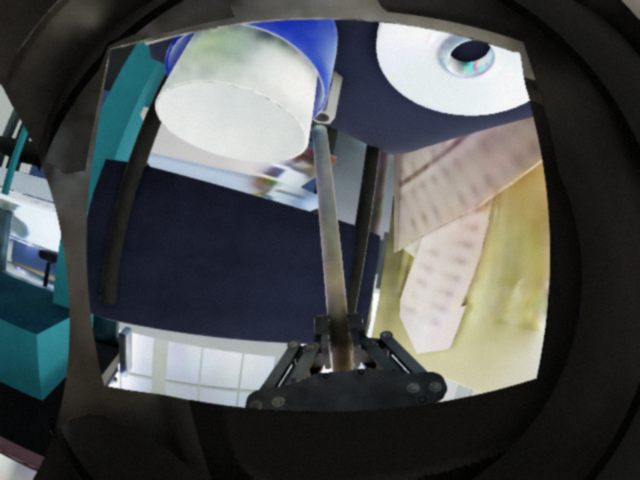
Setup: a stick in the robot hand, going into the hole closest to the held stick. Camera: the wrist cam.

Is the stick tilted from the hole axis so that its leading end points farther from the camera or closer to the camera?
farther
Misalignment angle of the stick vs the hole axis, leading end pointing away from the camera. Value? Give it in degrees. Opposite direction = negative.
+15.4
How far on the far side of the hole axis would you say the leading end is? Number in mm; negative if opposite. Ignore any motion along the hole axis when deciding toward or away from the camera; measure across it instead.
+0.5
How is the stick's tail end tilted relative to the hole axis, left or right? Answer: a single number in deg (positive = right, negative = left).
+12.8
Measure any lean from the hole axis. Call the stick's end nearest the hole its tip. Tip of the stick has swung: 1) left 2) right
1
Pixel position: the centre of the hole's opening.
[321, 117]
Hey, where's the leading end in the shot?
[319, 129]
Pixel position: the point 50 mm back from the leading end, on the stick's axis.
[324, 176]
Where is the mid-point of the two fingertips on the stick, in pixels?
[337, 318]
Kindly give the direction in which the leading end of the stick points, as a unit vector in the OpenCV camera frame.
[-0.08, -0.93, 0.35]
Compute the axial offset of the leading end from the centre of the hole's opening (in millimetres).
12.7 mm
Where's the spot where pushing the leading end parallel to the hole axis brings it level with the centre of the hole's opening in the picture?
[321, 117]
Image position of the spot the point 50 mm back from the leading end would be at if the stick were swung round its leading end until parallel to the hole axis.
[308, 182]
